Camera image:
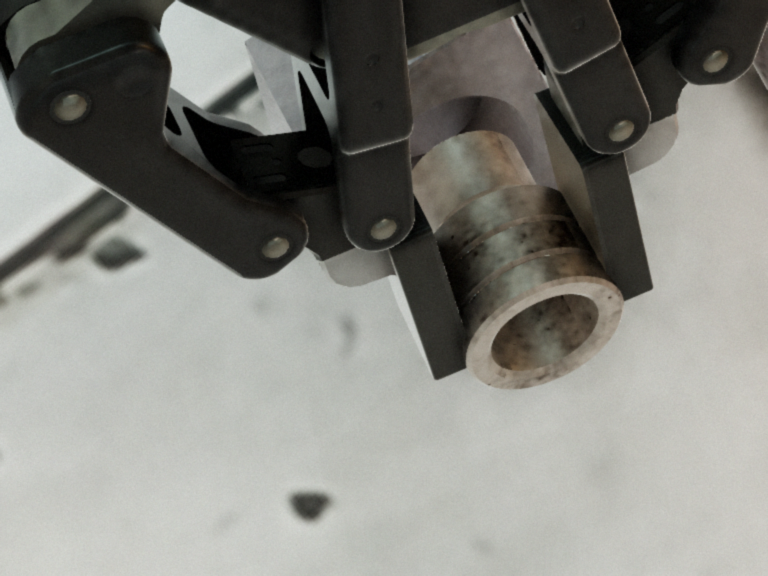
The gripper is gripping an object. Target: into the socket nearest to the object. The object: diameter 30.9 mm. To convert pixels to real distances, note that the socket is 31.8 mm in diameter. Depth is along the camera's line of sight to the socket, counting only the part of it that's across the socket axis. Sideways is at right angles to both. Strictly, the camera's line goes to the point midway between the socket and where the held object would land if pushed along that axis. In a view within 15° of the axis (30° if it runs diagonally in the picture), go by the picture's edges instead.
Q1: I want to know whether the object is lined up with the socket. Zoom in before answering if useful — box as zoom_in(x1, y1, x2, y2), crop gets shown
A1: zoom_in(300, 0, 670, 370)
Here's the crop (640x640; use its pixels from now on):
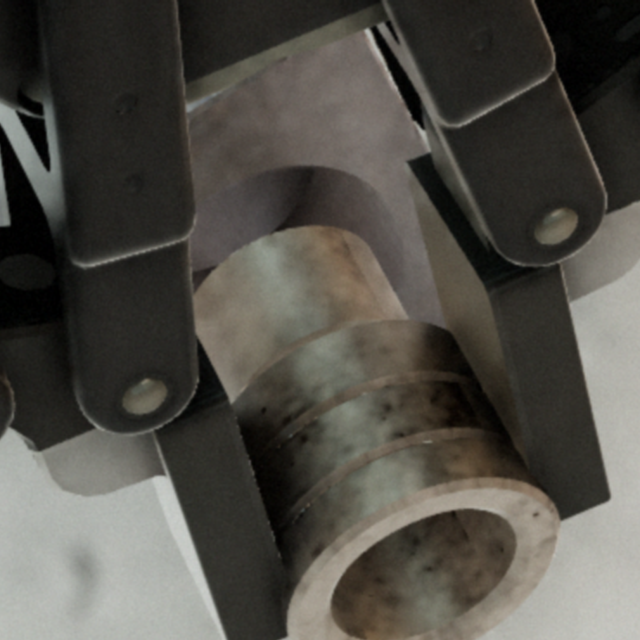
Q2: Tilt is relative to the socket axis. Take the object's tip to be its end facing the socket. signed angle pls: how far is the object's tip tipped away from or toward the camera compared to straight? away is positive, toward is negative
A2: -10°
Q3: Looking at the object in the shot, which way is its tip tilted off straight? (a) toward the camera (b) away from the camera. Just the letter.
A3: a
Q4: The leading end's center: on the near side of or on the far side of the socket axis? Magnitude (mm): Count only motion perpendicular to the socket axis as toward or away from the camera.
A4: 0.5 mm to the near side
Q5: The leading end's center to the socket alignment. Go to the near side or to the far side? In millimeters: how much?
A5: 0.5 mm to the far side
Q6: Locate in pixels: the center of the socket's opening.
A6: (271,285)
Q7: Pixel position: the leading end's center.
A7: (278,295)
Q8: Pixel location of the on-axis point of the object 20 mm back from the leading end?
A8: (346,426)
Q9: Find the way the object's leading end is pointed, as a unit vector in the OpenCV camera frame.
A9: [-0.34, -0.74, 0.58]
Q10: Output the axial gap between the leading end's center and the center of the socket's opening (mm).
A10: 2.6
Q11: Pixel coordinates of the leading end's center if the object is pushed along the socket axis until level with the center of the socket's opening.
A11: (270,282)
